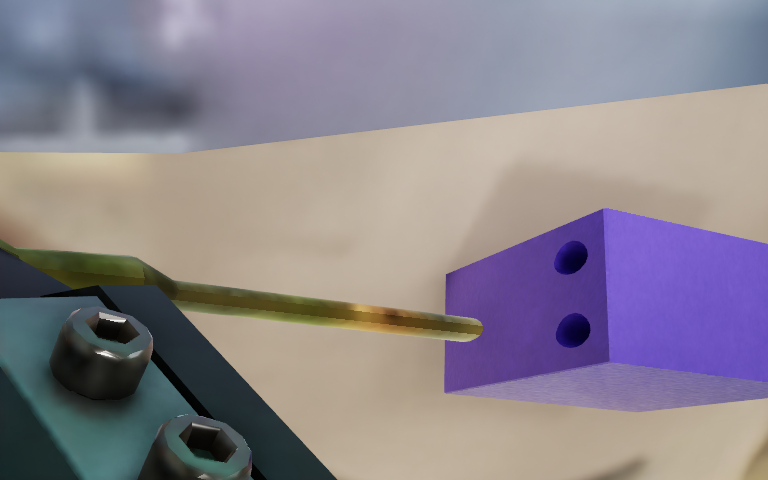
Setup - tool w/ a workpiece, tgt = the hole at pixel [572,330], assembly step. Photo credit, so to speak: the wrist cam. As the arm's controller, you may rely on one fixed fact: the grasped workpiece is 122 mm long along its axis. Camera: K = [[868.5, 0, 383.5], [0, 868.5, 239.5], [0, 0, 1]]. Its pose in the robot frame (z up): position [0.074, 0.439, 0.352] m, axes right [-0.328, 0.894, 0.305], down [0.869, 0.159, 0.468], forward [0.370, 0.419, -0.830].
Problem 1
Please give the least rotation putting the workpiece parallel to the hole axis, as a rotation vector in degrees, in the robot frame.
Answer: [11, 0, 6]

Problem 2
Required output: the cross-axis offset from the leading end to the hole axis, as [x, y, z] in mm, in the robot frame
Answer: [0.1, 0.0, -4.4]

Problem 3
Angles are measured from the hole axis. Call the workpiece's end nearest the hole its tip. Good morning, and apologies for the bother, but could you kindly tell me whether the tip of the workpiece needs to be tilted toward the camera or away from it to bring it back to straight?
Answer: Toward

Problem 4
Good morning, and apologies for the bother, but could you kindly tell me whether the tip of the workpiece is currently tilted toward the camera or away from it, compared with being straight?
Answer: Away

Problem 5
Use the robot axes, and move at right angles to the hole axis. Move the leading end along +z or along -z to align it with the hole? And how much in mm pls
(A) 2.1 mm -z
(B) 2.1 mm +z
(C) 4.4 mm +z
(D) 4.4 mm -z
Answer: D

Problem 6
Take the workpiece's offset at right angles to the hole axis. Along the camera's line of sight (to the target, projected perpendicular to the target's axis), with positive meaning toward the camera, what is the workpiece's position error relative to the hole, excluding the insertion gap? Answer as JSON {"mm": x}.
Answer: {"mm": 3.9}

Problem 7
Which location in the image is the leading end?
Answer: (468, 330)

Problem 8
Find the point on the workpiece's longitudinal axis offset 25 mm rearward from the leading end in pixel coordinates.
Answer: (325, 311)

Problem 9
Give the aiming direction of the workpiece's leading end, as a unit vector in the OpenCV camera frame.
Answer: [0.78, 0.16, 0.61]

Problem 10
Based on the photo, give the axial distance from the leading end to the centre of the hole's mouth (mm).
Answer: 21.3

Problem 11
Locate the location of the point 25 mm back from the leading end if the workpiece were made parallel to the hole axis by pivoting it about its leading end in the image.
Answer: (306, 308)

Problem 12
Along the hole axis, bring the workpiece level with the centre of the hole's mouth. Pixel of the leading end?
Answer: (586, 346)

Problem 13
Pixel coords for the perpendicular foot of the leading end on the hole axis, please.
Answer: (456, 313)

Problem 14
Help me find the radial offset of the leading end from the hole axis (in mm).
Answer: 4.4
